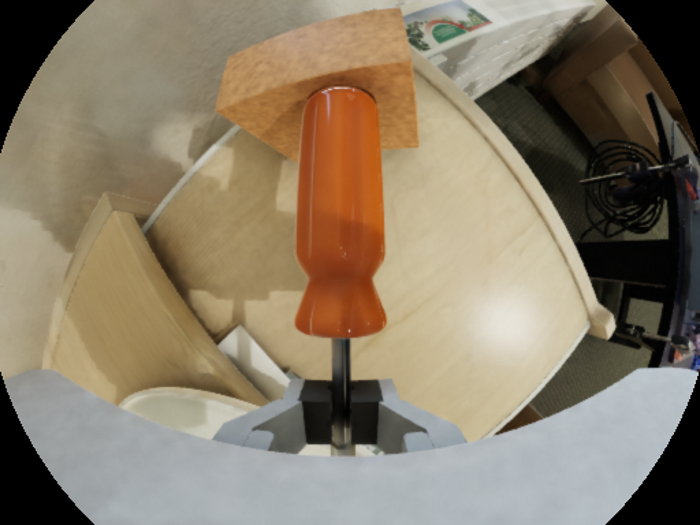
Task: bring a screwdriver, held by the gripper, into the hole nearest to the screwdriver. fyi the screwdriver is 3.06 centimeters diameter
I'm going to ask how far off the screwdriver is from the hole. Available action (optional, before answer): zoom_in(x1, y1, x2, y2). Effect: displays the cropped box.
zoom_in(200, 20, 570, 390)
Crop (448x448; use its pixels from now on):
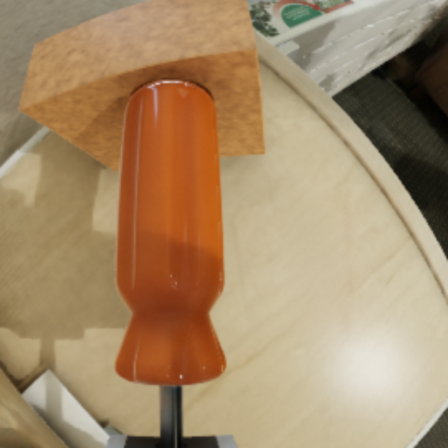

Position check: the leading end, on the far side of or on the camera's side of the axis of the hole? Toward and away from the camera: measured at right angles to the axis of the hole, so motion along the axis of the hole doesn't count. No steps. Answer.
camera's side

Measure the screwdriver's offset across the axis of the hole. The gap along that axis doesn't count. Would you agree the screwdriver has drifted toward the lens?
Yes

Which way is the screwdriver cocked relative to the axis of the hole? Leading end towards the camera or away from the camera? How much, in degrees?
away, 7.8°

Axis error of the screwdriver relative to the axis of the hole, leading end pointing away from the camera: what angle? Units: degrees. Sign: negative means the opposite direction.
7.8
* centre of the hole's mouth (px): (170, 104)
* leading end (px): (170, 103)
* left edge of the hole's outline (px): (126, 105)
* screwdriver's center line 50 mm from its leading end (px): (170, 240)
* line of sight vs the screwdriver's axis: 48.2°
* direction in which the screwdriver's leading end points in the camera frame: [-0.01, -0.99, 0.11]
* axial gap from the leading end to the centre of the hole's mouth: 4 mm
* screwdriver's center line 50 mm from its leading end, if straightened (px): (172, 245)
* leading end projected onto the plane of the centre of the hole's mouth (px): (170, 94)
